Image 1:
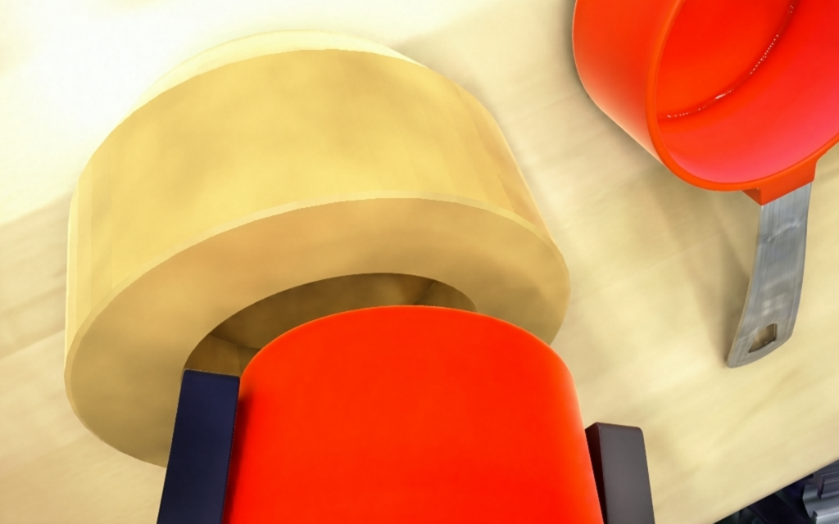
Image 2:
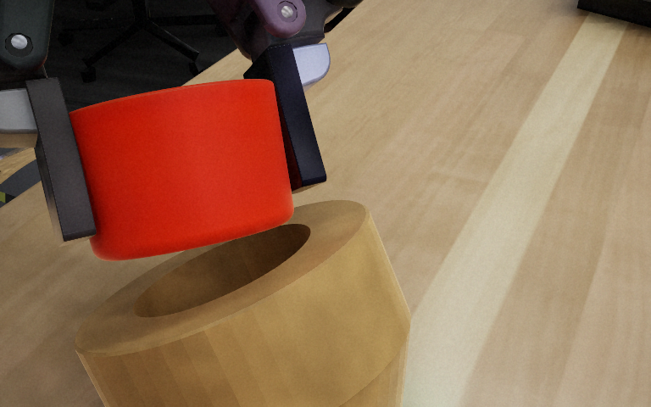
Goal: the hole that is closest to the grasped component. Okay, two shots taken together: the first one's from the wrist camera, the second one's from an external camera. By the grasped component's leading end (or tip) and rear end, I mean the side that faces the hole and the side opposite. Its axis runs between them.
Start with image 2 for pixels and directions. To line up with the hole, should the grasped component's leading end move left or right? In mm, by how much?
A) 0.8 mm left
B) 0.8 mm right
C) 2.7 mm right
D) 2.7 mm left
C
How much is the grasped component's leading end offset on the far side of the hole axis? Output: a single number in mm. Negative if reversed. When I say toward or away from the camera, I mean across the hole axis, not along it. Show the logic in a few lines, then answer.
Image 2: leading end at (198, 239), hole at (222, 267)
Image 1: leading end at (406, 388), hole at (338, 367)
Let g be the gap along the axis, d the offset away from image 2's camera, and s the offset to the right in image 2
s ≈ -2.7 mm
In image 2 it looks 8.8 mm out along the axis: 0.97 g + 0.24 d = 8.8
In image 1 it looks 9.6 mm across the axis (right is positive): -0.52 d - 0.85 s = 9.6
Solving: g = 12.5 mm, d = -14.0 mm
Answer: -14.0
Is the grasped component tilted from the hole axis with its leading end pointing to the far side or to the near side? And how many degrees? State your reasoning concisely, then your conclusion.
If it were straight, the grasped component would be seen about 79° from end-on
It's seen about 85° from end-on
Its rear end leans 85 - 79 = 6° to the far side, so its leading end points to the near side
Answer: 6° to the near side
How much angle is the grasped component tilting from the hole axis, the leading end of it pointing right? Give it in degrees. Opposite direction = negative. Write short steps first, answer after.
Leading end at (198, 239)
30 mm back along its center line: (173, 122)
If it were straight, that would be at (146, 130)
The difference has a component of 27.4 px right
At about 4.11 px/mm, that's 27.4 / 4.11 = 6.7 mm
Its rear end leans asin(6.7 / 30) = 13° that way, so its leading end points left
Answer: -13
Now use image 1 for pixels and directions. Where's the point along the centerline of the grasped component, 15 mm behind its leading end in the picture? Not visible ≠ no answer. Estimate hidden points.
(406, 482)
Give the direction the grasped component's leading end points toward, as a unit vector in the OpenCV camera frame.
[-0.01, -0.79, 0.62]
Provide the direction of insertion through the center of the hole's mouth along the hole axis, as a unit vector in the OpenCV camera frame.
[-0.26, -0.77, 0.58]
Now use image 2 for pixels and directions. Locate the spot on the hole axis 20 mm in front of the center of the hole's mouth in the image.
(191, 201)
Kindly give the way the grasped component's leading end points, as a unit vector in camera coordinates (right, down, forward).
[0.19, 0.98, 0.07]
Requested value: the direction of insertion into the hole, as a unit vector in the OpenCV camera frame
[0.38, 0.90, 0.22]
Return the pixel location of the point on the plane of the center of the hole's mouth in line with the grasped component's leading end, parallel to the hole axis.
(218, 283)
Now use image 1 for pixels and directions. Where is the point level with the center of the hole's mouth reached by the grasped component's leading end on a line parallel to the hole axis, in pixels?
(387, 322)
